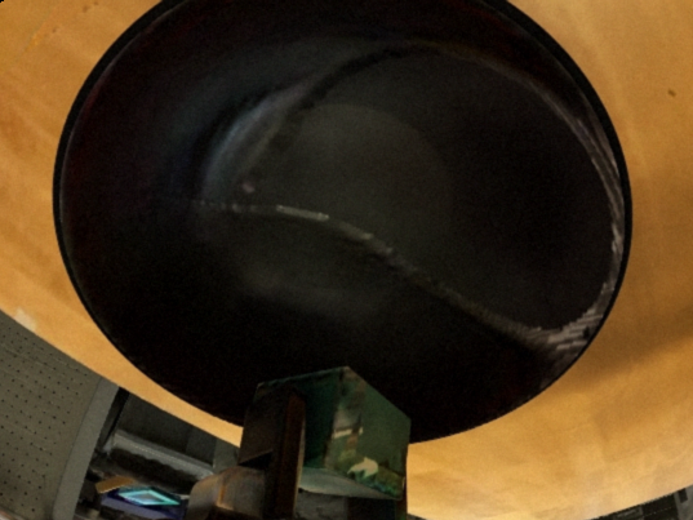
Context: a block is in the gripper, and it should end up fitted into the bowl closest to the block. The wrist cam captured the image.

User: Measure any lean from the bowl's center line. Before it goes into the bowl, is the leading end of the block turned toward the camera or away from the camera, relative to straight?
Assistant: toward
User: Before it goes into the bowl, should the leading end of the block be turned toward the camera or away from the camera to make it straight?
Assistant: away
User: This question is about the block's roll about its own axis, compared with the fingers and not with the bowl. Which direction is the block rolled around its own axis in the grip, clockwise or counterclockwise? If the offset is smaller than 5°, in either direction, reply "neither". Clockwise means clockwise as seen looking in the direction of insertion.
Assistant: clockwise
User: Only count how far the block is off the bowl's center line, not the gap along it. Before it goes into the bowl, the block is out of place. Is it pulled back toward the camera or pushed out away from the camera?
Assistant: Pushed out
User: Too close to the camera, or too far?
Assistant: Too far.
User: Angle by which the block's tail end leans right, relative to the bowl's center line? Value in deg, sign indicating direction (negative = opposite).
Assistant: -6
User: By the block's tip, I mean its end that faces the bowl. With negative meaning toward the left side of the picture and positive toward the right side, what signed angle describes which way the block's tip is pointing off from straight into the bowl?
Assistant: +6°
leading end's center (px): (334, 400)
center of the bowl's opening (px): (321, 313)
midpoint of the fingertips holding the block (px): (333, 422)
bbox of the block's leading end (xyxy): [256, 363, 413, 424]
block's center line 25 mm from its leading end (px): (317, 472)
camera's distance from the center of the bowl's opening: 9.7 cm
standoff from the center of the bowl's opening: 6 mm
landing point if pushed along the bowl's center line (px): (336, 385)
